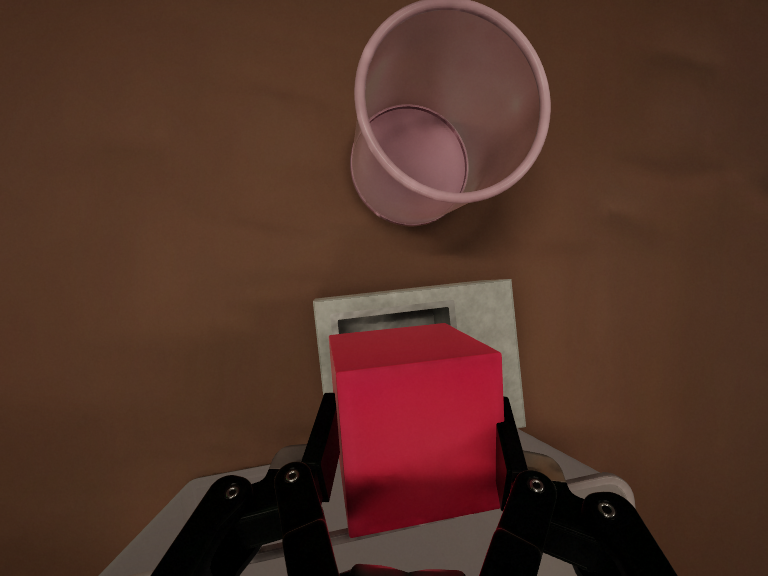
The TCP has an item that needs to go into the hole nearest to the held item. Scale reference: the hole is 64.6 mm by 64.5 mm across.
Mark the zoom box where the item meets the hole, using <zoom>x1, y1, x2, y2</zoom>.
<zoom>250, 300, 520, 570</zoom>
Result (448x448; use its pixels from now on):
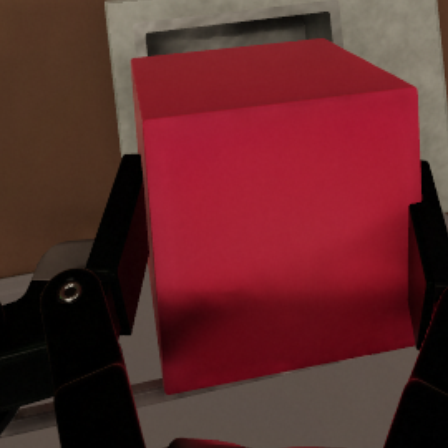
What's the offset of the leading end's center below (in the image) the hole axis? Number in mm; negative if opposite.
5.0
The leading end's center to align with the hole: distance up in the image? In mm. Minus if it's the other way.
5.0
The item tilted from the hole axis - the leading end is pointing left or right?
Left
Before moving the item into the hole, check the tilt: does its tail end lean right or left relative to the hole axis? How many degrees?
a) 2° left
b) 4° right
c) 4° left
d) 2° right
d
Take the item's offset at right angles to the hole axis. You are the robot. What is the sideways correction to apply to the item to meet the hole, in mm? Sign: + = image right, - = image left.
+7.4 mm
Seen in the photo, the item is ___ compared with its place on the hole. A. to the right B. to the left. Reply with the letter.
B
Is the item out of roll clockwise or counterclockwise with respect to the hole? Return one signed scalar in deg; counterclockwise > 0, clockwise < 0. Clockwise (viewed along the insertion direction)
-1
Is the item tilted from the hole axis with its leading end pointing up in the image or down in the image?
Up
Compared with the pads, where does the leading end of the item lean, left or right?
Left
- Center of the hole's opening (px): (249, 115)
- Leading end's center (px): (236, 143)
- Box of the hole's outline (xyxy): [145, 10, 348, 223]
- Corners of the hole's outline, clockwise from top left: (145, 33), (329, 10), (348, 193), (165, 223)
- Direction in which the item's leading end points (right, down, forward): [-0.18, -0.09, 0.98]
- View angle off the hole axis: 16°
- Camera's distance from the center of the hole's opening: 22.3 cm
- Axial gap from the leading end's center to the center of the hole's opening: 17.2 mm
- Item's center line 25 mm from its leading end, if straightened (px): (251, 166)
